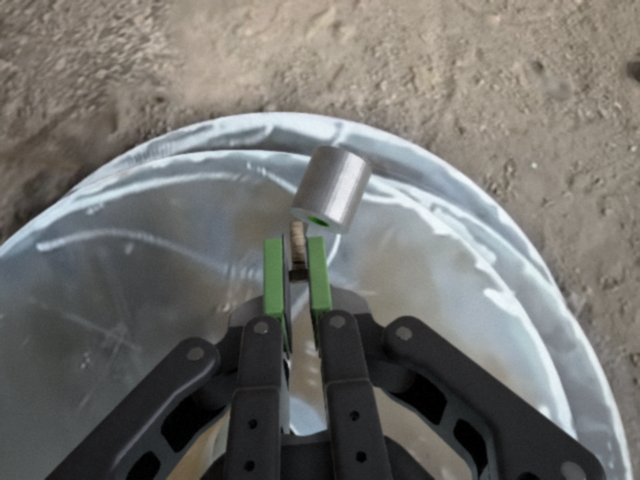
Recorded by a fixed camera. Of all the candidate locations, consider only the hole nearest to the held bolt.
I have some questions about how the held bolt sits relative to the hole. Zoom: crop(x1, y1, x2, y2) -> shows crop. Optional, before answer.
crop(230, 180, 340, 290)
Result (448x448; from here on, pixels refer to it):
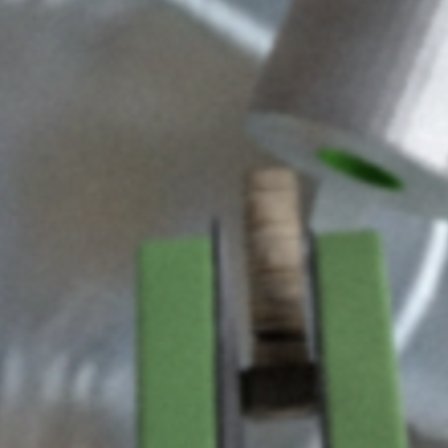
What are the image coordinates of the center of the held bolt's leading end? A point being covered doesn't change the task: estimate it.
x=269, y=172
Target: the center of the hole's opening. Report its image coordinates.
x=360, y=169
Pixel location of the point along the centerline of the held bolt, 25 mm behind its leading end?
x=284, y=415
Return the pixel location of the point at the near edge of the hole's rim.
x=364, y=161
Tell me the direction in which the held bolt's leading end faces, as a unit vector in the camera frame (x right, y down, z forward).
[-0.07, -0.98, 0.20]
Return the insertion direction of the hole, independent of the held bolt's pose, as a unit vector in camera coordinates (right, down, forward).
[0.37, -0.91, 0.18]
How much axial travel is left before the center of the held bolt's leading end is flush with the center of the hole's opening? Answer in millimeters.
3 mm
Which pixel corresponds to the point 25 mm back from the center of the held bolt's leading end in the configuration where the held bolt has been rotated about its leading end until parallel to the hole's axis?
x=174, y=398
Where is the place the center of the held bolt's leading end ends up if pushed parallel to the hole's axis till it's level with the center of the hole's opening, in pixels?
x=280, y=146
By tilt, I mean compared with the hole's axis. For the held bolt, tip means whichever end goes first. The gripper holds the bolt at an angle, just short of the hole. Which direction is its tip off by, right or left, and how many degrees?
Left, 26 degrees
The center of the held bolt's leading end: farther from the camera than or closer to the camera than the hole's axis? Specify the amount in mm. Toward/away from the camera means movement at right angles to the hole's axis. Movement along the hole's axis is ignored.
Farther, 4 mm
